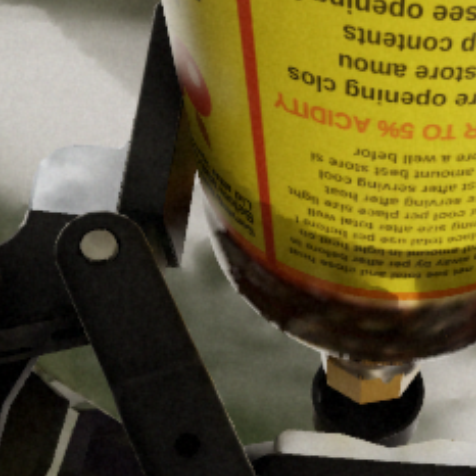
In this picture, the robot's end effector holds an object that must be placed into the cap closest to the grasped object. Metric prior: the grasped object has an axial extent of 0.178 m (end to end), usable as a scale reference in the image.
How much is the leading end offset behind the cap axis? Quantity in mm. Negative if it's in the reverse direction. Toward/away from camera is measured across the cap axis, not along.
2

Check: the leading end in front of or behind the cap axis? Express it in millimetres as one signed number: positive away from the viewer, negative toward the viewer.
2

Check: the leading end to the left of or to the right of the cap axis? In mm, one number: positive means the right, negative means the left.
0

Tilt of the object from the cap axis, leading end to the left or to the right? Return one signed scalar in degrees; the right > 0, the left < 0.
0.7

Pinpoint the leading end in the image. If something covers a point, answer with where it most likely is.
(370, 361)

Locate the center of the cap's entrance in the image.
(368, 389)

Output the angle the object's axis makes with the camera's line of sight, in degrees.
31.1 degrees

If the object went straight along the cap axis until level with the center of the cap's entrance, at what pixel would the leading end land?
(367, 383)
